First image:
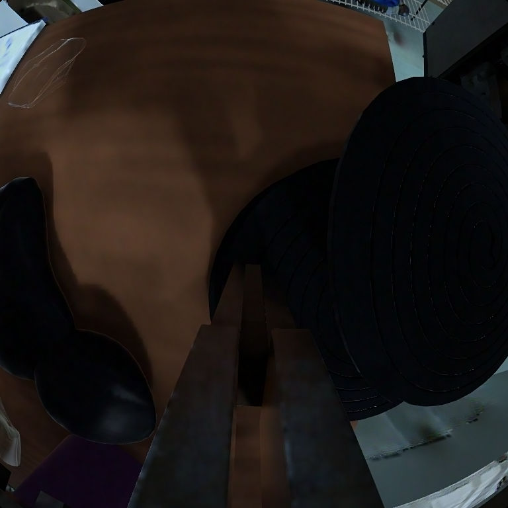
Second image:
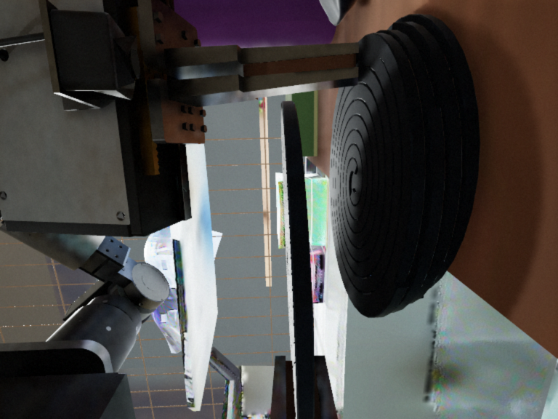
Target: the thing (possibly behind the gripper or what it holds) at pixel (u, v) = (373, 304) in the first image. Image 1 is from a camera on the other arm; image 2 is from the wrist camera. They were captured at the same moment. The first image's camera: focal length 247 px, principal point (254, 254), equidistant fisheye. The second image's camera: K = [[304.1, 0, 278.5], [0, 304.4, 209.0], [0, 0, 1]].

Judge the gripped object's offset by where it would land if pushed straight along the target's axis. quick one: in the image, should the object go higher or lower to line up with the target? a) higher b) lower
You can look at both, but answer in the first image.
b

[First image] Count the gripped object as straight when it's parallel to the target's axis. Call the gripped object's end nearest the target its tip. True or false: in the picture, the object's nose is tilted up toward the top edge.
True

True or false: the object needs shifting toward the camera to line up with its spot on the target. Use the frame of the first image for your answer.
True
